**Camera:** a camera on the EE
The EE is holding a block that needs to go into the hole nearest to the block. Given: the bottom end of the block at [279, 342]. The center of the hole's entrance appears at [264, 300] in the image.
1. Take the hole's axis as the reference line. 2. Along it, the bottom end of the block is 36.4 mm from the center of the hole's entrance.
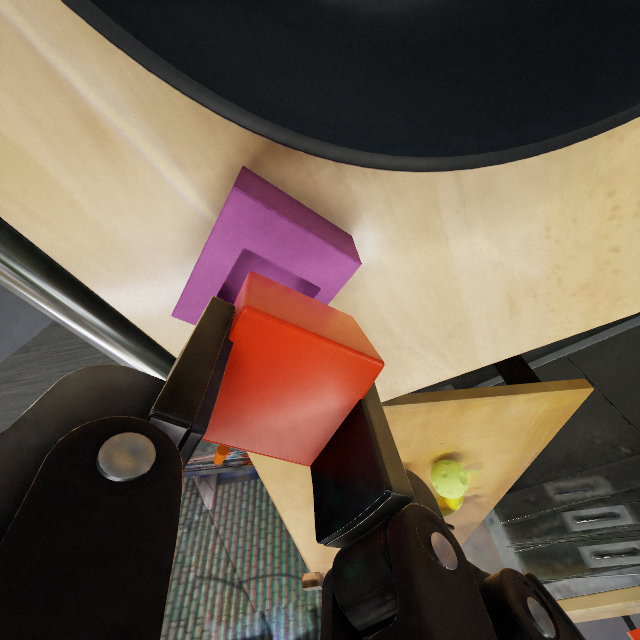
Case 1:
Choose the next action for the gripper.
Swing the block's rear end 3° left and 17° away from the camera, pivoting on its leading end. Turn it 4° clockwise, as seen from its rear end. Move the block 6 mm left and 12 mm away from the camera. Then slide it straight in.

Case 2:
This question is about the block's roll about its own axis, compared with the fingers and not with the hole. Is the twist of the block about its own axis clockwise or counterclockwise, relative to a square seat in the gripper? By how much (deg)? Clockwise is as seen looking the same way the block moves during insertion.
5° counterclockwise

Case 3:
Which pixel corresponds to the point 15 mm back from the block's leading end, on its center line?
[282, 370]

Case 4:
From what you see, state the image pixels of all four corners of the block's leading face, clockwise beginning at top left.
[249, 268], [354, 316], [303, 401], [203, 368]

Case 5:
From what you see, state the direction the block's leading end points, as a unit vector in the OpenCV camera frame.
[-0.17, -0.40, 0.90]

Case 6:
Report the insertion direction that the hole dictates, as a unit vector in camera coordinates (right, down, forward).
[-0.07, -0.64, 0.77]

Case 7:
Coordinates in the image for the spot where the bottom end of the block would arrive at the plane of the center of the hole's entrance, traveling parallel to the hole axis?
[282, 276]

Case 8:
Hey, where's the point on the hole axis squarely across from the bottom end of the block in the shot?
[256, 368]
